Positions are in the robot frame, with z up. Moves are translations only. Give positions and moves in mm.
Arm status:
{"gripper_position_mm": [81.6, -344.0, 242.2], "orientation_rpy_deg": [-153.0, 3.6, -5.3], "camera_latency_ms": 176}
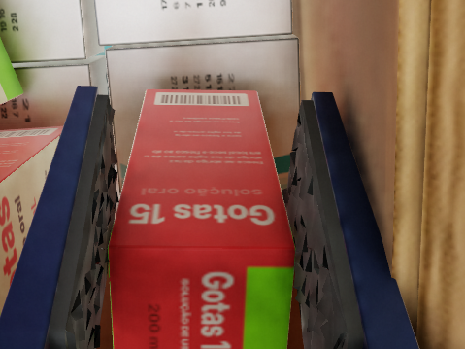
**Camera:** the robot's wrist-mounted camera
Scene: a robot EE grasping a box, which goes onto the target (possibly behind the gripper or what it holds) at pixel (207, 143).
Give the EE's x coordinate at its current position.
81.6 mm

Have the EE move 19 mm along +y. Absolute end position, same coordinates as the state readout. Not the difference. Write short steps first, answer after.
Now at [81.6, -344.0, 242.2]
Move by [0.0, 19.0, 0.0]
x: 81.6 + 0.0 = 81.6
y: -344.0 + 19.0 = -325.0
z: 242.2 + 0.0 = 242.2
Answer: [81.6, -325.0, 242.2]

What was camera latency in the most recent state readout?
176 ms
